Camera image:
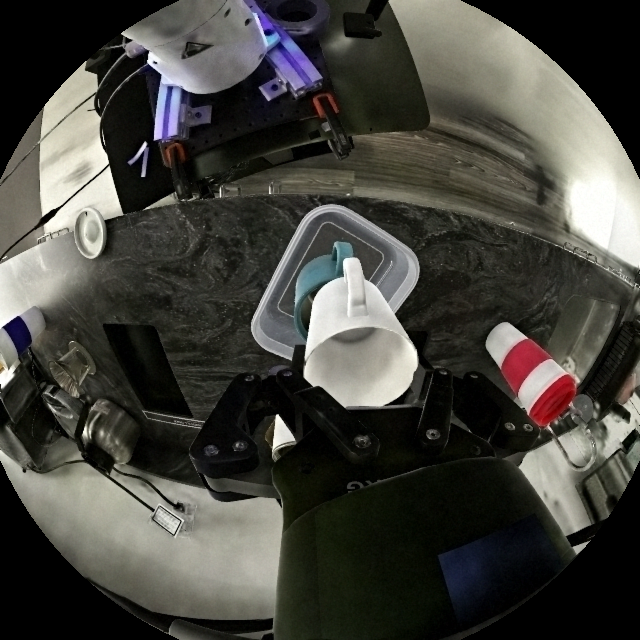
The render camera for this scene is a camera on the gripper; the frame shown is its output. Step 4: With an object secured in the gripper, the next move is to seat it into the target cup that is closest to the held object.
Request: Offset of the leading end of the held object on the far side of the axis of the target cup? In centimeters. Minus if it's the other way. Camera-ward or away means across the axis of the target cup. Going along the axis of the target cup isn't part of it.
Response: -1.2
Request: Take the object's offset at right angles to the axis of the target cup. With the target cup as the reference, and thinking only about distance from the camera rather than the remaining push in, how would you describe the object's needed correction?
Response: Further from the camera
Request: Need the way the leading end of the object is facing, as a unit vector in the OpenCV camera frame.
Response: [0.00, -0.51, 0.86]
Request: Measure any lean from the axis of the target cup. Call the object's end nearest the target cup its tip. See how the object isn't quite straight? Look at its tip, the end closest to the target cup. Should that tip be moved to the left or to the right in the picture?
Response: Left
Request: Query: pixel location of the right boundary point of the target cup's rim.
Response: (374, 310)
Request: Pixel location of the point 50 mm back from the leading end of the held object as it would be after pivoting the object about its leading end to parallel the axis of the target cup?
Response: (357, 343)
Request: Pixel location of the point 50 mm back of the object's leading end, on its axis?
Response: (355, 344)
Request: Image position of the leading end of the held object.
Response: (348, 310)
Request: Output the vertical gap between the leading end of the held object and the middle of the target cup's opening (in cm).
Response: 1.0 cm
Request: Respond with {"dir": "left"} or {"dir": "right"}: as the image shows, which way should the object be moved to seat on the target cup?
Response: {"dir": "left"}
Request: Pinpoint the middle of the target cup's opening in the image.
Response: (336, 319)
